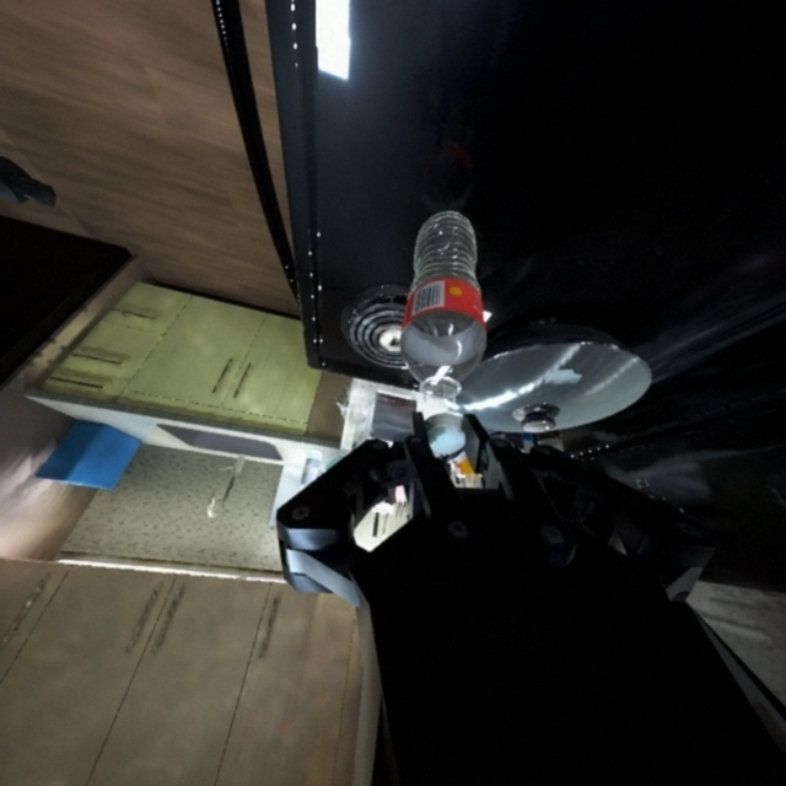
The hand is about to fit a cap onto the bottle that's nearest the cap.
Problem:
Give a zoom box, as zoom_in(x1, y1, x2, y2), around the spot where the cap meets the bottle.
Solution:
zoom_in(370, 360, 500, 490)
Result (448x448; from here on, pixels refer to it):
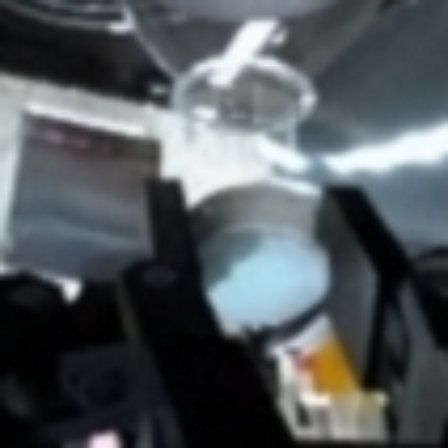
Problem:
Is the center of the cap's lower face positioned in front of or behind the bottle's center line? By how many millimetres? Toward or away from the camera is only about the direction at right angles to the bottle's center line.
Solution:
Behind, 2 mm
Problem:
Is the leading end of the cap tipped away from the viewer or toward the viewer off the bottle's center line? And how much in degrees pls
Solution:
Away, 21 deg
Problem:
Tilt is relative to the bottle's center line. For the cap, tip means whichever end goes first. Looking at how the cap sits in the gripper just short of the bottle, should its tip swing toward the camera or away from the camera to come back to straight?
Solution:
Its tip should swing 21° toward the camera.
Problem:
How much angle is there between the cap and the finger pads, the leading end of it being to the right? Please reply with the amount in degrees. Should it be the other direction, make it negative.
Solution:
-1
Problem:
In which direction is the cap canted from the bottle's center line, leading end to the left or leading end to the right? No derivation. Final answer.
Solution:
Left
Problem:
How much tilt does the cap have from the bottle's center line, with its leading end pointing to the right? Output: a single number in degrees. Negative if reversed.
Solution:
-8
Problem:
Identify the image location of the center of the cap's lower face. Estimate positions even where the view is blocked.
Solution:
(249, 235)
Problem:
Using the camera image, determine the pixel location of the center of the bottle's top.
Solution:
(239, 143)
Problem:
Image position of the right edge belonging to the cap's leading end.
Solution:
(325, 231)
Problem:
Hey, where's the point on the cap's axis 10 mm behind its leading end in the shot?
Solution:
(256, 276)
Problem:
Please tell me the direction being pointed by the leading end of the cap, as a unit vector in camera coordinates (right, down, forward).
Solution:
[0.02, -0.63, 0.78]
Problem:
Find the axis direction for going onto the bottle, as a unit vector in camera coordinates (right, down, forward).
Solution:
[0.11, -0.87, 0.49]
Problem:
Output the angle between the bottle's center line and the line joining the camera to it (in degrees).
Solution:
62 deg
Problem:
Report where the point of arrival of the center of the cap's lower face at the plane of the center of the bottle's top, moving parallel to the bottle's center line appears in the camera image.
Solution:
(250, 148)
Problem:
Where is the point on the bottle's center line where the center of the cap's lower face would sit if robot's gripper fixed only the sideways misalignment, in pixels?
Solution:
(238, 230)
